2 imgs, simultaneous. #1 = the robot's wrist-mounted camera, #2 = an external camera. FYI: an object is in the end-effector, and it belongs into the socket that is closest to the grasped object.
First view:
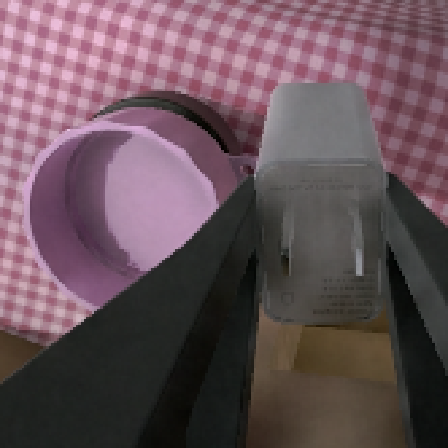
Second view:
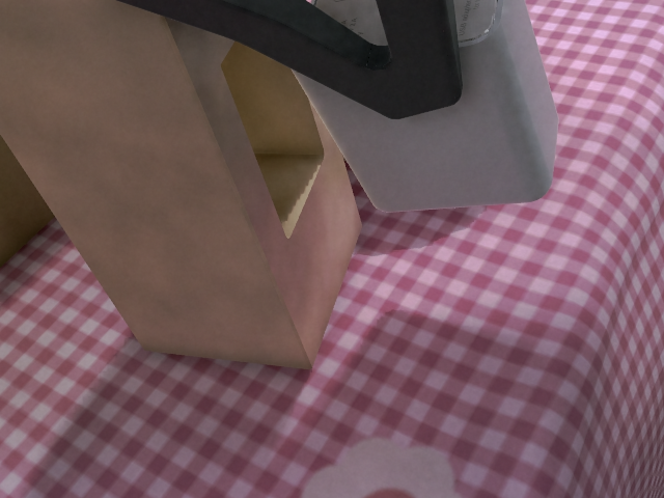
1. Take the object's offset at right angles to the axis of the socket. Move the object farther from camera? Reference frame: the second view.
No
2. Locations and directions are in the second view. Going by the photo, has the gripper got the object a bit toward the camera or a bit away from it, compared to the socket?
A bit away from the camera, 6.1 mm.
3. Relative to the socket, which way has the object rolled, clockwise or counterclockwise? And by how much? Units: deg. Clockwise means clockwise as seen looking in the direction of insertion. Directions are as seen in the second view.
Counterclockwise, 8.1 degrees
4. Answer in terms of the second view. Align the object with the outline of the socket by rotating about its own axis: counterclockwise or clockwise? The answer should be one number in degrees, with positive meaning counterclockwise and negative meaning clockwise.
-8.1
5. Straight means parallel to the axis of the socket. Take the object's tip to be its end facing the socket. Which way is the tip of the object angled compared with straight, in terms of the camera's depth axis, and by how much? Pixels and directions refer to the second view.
Away from the camera, 6.0°
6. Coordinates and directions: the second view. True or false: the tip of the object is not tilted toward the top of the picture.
True
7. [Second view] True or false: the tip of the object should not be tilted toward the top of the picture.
False
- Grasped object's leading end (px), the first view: (321,257)
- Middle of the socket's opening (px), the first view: (344,307)
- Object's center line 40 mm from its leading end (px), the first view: (318,114)
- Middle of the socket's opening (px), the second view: (280,116)
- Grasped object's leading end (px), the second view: (344,107)
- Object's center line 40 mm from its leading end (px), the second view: (532,80)
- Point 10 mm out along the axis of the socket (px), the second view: (324,116)
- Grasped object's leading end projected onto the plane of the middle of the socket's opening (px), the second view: (292,107)
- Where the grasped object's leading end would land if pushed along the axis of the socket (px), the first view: (321,300)
